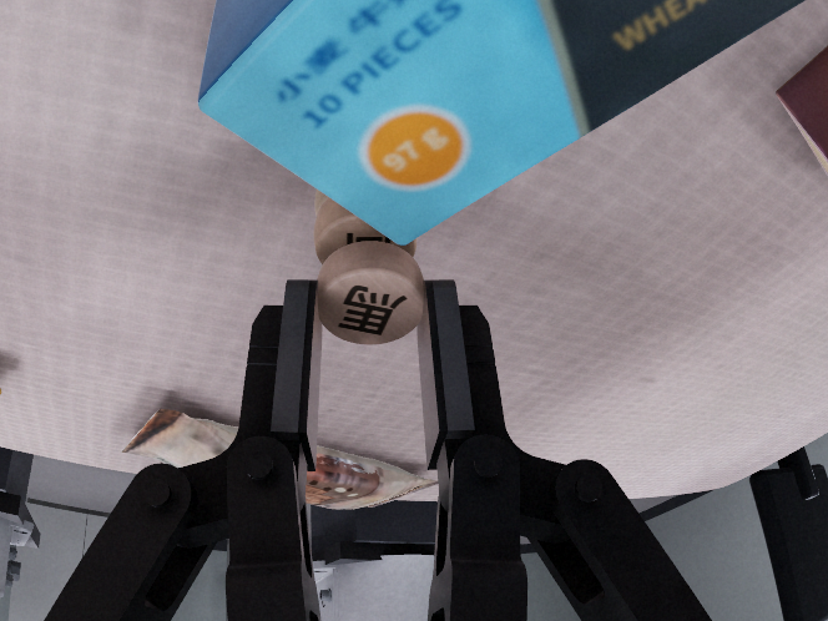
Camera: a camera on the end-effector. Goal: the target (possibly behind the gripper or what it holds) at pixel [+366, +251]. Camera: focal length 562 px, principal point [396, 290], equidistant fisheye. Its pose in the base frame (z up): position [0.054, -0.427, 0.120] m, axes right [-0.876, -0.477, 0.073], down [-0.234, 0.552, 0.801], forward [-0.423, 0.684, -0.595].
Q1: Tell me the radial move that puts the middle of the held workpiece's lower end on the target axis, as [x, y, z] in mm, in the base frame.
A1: [1.7, -2.1, 0.0]
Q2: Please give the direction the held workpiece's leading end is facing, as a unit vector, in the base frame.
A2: [-0.10, 0.13, -0.99]
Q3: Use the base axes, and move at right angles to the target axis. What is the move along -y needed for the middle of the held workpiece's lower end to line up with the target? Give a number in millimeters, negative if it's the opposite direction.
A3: 2.1
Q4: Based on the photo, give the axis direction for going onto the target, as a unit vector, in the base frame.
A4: [0.00, 0.00, -1.00]
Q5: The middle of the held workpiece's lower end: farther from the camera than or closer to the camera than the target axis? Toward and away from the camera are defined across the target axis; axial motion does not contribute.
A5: Farther
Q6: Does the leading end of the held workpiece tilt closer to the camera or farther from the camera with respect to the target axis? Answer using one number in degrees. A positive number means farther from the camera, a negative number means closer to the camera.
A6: 9
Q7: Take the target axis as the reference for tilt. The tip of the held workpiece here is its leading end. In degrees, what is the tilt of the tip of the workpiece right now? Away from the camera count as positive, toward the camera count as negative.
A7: +9°
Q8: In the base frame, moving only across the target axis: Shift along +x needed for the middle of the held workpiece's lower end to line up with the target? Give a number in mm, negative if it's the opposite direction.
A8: 1.7
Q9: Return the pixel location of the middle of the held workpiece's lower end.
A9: [370, 279]
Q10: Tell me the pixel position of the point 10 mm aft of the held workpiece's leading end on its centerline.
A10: [370, 309]
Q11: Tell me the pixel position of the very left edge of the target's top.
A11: [315, 253]
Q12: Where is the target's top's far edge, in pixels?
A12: [368, 282]
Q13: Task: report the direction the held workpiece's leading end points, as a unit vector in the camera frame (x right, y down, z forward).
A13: [-0.05, -0.69, 0.72]
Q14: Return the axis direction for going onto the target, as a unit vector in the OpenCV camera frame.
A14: [-0.07, -0.80, 0.59]
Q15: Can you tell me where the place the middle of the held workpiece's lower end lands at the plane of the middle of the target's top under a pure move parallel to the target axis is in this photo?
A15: [368, 257]
